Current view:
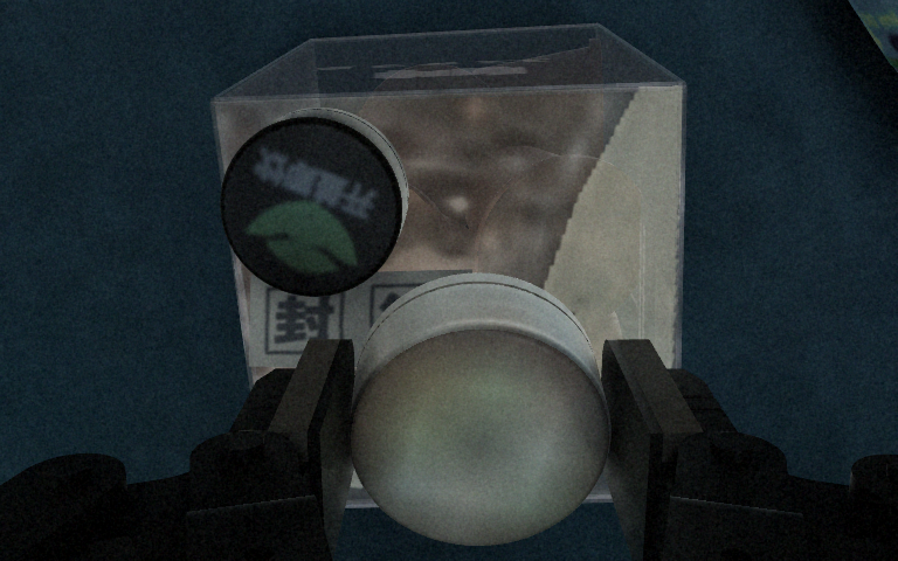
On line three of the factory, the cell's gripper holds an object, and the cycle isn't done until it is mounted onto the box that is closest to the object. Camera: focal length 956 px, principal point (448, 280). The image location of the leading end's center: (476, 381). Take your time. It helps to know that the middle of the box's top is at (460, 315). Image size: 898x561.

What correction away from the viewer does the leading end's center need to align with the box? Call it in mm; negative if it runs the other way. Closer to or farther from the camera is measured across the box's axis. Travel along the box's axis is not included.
-6

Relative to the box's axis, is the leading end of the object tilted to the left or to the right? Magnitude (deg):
1° left

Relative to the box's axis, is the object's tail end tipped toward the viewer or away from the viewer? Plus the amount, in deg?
5° away

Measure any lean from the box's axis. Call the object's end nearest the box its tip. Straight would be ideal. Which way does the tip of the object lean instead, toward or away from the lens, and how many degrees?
Toward the lens, 5°

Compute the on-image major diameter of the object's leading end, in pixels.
240

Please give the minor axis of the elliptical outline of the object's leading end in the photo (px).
207

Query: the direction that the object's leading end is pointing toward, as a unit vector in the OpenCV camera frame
[-0.01, -0.42, 0.91]

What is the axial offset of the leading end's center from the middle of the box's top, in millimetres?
15

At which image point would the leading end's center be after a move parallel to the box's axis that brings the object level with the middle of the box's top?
(474, 347)

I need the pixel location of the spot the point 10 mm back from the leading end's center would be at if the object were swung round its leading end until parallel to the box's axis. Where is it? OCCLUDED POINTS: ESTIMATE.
(477, 408)
